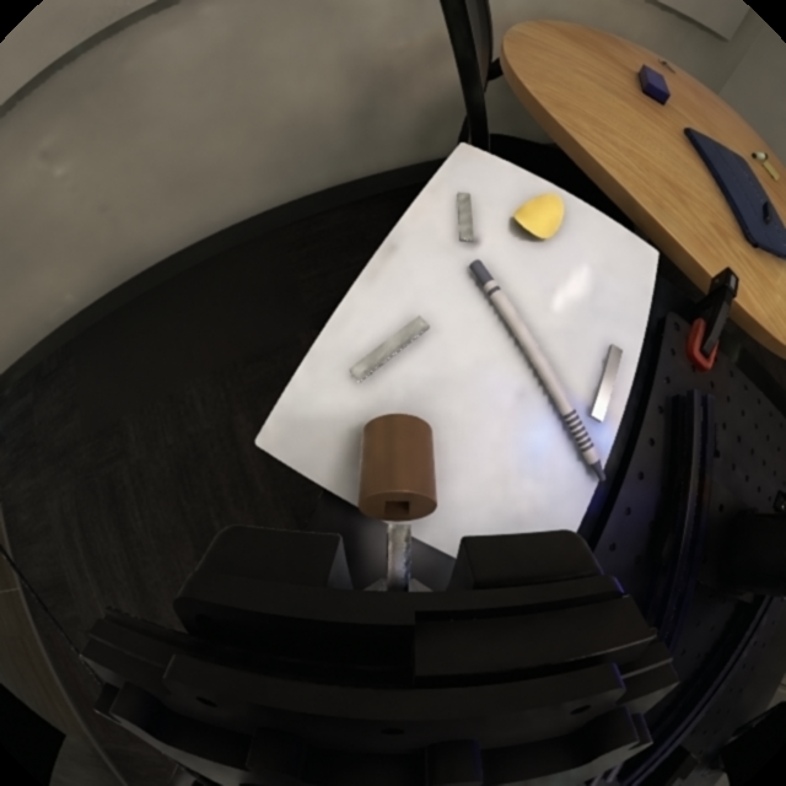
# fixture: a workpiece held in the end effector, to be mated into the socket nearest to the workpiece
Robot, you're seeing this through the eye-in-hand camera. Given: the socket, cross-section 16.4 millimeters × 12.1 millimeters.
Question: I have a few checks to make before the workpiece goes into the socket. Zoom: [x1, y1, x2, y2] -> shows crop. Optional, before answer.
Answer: [340, 490, 470, 620]
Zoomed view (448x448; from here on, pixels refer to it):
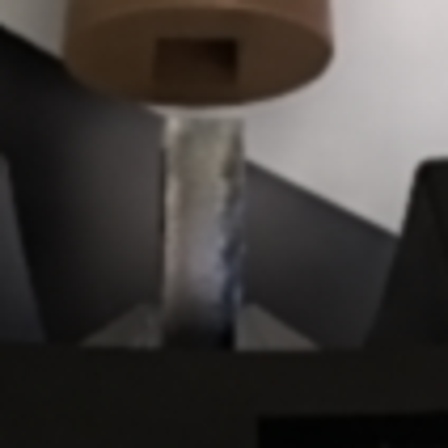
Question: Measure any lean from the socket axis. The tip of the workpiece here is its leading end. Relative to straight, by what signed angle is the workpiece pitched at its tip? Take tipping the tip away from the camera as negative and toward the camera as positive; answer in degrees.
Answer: +16°
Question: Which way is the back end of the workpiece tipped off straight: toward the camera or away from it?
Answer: The back end is tipped away from the camera.
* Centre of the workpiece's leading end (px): [202, 119]
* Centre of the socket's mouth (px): [197, 61]
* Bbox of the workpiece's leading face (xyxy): [163, 115, 244, 123]
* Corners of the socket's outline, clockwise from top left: [154, 37], [246, 38], [236, 84], [151, 82]
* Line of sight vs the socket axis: 67°
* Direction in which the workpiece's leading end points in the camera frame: [0.02, -0.91, 0.41]
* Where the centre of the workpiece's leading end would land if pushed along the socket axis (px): [202, 57]
